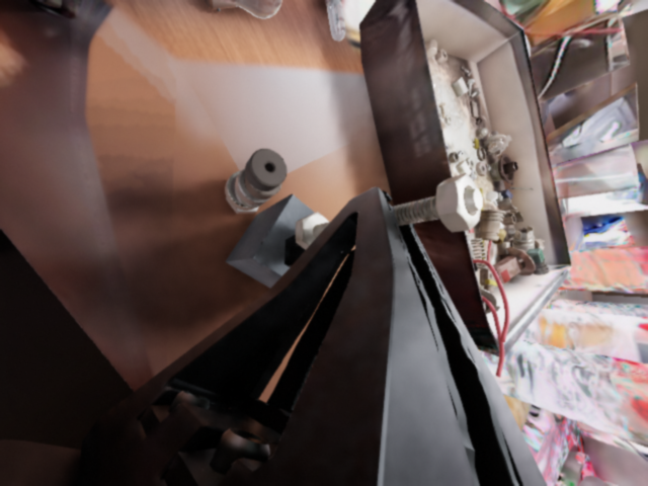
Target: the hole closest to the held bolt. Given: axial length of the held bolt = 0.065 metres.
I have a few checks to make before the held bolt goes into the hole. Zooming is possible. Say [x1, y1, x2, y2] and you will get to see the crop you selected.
[240, 120, 430, 310]
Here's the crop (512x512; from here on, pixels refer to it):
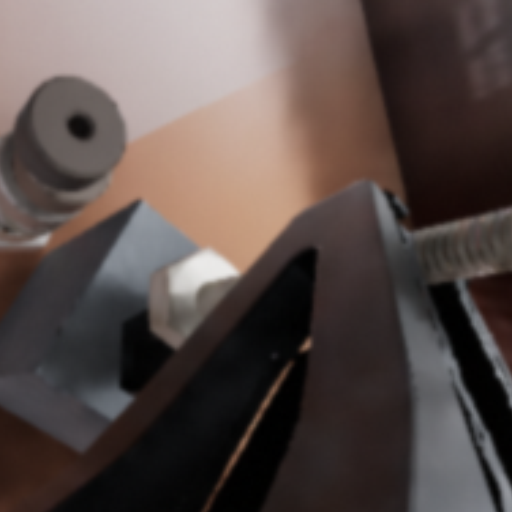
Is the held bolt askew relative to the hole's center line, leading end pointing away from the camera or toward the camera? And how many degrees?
Toward, 3°
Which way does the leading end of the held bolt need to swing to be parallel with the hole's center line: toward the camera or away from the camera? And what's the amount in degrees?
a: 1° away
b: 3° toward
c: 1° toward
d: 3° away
d
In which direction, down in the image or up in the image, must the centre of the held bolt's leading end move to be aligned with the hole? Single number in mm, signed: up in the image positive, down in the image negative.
-7.7
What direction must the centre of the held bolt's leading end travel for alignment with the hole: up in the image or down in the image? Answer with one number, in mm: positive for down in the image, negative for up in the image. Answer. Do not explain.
+7.7
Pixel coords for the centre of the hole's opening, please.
(169, 357)
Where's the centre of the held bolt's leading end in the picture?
(188, 306)
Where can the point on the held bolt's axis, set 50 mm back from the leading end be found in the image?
(467, 248)
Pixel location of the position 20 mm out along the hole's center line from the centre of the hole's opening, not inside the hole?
(236, 348)
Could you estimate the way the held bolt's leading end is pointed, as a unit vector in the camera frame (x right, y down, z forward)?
[-0.60, 0.08, 0.80]
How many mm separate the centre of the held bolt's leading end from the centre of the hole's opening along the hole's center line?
8.4 mm
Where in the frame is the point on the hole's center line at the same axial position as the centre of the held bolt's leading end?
(195, 354)
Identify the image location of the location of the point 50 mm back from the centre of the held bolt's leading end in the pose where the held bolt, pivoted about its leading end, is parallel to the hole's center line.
(449, 241)
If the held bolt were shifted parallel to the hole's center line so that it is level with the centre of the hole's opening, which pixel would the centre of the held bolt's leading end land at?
(163, 312)
